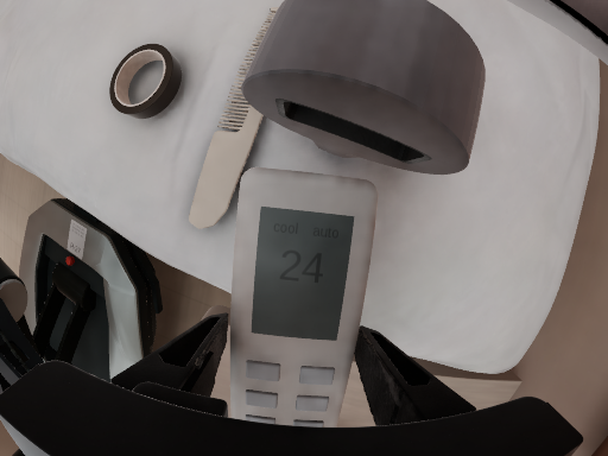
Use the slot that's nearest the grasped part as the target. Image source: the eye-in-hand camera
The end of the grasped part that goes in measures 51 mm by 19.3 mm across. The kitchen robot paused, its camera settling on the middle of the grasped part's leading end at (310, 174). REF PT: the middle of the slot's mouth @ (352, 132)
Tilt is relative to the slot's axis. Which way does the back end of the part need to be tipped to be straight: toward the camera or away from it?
The back end needs to be tipped away from the camera.

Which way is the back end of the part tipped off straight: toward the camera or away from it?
The back end is tipped toward the camera.

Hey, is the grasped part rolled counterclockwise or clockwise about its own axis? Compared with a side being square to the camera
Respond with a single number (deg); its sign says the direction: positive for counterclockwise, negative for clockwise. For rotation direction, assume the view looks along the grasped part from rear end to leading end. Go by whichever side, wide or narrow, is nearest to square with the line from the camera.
-2.2

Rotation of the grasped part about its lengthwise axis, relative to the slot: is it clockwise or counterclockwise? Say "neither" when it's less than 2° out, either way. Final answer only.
neither

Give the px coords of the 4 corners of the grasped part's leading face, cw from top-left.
(246, 165), (376, 180), (364, 184), (254, 171)

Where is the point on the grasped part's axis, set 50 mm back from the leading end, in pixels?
(297, 300)

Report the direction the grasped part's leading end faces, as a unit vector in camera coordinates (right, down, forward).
[0.11, -0.99, -0.07]

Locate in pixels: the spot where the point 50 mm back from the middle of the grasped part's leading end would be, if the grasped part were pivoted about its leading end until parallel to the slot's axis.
(270, 291)

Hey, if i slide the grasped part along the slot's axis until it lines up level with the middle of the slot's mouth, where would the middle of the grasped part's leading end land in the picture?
(328, 124)
